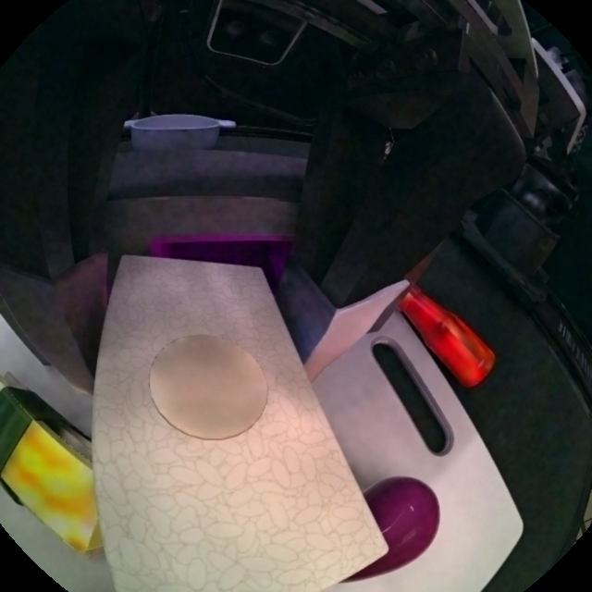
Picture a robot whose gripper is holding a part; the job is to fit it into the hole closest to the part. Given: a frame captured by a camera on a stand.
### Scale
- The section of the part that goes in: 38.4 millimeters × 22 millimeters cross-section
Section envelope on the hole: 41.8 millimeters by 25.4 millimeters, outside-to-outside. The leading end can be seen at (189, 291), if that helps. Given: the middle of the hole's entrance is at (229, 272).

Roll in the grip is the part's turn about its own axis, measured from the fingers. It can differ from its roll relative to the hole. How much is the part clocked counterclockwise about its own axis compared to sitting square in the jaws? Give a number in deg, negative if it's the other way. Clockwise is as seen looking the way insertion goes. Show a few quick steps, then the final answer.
Across its leading end, its midline runs from (122, 287) to (252, 295)
Square in the fingers, that would run from (122, 288) to (252, 294)
So it's rolled about 1° clockwise
=> -1
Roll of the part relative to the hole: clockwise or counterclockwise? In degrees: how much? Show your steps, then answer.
Across its leading end, its midline runs from (122, 287) to (252, 295)
Matched to the hole, that would run from (124, 296) to (254, 287)
So it's rolled about 10° clockwise
=> clockwise, 10°
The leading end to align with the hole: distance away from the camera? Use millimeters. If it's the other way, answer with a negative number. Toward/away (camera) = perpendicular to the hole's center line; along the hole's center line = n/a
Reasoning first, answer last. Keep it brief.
Leading end at (189, 291), hole at (229, 272)
Gap along the axis ≈ 9.4 mm
Pushed straight in, it lands at (188, 269)
Its miss has a component of 8.9 px toward the camera
Scale that way ≈ 2.34 px/mm
Offset = 8.9 / 2.34 = 3.8 mm
=> +3.8
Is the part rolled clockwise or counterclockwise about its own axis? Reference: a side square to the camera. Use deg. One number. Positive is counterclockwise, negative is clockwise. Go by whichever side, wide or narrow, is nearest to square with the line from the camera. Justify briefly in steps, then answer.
Across its leading end, its midline runs from (122, 287) to (252, 295)
Square to the camera, that would run from (124, 295) to (254, 287)
So it's rolled about 9° clockwise
=> -9
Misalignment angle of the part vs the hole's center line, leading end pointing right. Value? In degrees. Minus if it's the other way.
-1
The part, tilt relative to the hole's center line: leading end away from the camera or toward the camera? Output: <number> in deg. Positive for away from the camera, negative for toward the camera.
+6
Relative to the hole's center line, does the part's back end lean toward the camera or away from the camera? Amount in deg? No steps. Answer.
toward, 6°
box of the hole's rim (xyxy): [160, 241, 299, 303]
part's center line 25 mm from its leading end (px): (196, 367)
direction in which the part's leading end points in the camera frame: [-0.34, -0.66, 0.67]
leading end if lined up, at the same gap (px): (233, 294)
